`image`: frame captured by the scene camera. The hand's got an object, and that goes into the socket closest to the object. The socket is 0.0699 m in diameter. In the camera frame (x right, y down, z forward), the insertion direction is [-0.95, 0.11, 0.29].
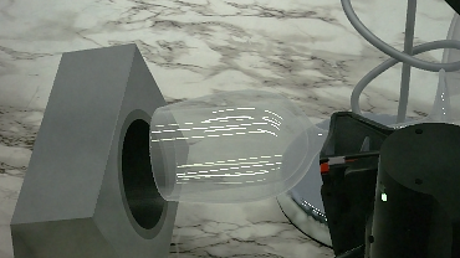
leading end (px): (163, 154)
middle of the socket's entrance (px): (144, 173)
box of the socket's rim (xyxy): [121, 119, 165, 228]
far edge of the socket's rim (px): (164, 171)
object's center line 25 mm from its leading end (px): (201, 150)
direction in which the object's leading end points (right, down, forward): [-0.97, 0.10, 0.20]
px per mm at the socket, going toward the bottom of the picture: 1.6
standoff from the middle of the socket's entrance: 1.33 cm
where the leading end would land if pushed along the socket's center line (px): (143, 156)
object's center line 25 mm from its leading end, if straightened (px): (200, 150)
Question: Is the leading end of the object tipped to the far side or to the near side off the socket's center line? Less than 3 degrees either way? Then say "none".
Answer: near side
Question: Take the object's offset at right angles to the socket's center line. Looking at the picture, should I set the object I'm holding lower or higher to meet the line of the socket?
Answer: lower
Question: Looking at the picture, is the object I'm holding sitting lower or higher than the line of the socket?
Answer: higher
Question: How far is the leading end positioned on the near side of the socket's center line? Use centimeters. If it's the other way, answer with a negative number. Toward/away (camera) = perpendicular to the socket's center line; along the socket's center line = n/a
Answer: -0.14
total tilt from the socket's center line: 5.5 degrees
